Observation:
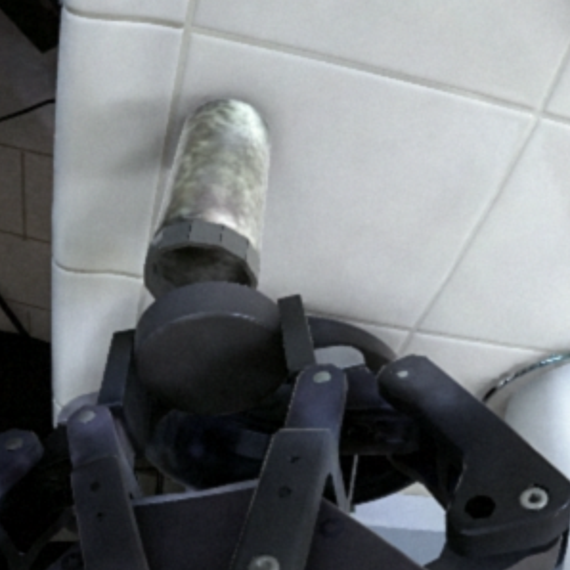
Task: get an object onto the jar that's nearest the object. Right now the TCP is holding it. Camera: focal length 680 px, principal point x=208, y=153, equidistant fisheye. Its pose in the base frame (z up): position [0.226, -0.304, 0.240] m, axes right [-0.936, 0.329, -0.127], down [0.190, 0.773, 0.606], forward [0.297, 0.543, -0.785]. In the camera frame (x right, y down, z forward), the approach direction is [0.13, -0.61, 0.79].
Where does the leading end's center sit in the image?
x=211, y=337

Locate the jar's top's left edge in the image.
x=141, y=273

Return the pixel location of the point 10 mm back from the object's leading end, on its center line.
x=213, y=362

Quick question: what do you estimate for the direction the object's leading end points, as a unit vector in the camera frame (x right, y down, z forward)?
[-0.06, -0.52, 0.85]

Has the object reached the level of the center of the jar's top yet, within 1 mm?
no

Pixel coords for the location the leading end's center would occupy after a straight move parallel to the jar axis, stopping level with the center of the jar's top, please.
x=222, y=265

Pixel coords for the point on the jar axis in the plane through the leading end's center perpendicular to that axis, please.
x=186, y=354

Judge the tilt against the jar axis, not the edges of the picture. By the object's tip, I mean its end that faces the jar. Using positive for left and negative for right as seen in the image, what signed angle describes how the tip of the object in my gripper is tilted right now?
10°

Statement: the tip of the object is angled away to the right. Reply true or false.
false

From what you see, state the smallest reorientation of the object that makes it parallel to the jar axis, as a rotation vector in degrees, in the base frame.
[-3, 12, 0]

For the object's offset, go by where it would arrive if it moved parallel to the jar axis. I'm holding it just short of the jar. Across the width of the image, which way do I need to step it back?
To the left.

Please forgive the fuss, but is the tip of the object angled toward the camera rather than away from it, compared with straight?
No

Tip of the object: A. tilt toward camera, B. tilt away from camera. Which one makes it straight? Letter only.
A

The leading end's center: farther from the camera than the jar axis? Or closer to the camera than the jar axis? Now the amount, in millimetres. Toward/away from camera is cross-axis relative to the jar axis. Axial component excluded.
11.1 mm closer

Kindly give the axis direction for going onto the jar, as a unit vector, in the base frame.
[0.00, 0.00, -1.00]
